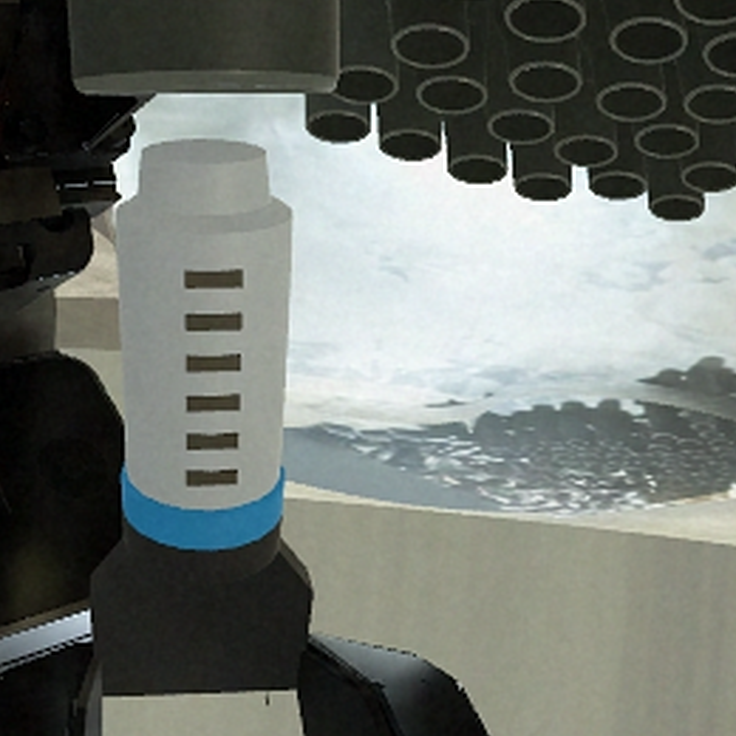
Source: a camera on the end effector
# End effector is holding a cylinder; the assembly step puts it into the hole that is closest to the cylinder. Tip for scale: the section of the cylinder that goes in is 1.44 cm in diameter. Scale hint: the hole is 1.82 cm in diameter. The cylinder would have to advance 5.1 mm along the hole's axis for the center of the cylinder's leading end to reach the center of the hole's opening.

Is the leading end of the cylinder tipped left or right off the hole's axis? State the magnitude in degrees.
1° right
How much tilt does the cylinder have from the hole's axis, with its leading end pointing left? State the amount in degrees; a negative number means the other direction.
-1
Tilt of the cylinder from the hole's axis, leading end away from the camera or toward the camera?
toward
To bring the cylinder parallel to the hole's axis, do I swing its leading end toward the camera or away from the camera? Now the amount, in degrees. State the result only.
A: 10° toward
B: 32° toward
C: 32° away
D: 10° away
D
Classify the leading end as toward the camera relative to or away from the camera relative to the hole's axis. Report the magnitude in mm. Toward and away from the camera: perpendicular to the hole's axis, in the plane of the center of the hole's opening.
Hard to tell from this view: probably between 21.0 mm toward and 9.0 mm away. A closer look or another angle would help.
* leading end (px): (203, 150)
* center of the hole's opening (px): (206, 88)
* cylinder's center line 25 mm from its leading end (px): (204, 420)
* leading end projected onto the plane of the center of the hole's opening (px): (201, 88)
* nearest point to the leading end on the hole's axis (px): (208, 150)
